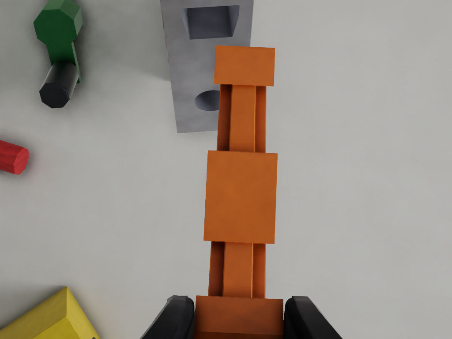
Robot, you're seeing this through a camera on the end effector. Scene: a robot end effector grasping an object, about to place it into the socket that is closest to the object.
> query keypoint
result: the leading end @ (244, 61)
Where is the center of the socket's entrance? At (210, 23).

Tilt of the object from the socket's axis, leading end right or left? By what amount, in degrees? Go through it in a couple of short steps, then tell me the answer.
Leading end at (244, 61)
50 mm back along its center line: (240, 189)
If it were straight, that would be at (263, 189)
The difference has a component of 22.7 px left
At about 3.3 px/mm, that's 22.7 / 3.3 = 6.9 mm
Its tail end leans asin(6.9 / 50) = 8° that way, so its leading end points right
=> 8° right
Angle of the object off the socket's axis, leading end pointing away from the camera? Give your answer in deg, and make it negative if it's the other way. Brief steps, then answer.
If it were straight, the object would be seen about 50° from end-on
It's seen about 50° from end-on
Its tail end leans 50 - 50 = 0°
=> 0
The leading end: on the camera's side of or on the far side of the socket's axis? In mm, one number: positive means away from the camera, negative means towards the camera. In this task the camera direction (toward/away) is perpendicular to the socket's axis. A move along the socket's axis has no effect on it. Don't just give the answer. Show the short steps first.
Leading end at (244, 61), socket at (210, 23)
Gap along the axis ≈ 25.4 mm
Pushed straight in, it lands at (236, 8)
Its miss has a component of 11.3 px towards the camera
Scale that way ≈ 1.94 px/mm
Offset = 11.3 / 1.94 = 5.8 mm
=> -5.8
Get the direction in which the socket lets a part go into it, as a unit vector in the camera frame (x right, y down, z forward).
[-0.10, -0.88, 0.47]
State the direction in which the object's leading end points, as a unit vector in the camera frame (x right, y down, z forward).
[0.04, -0.88, 0.47]
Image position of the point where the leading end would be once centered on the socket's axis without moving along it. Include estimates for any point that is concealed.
(216, 75)
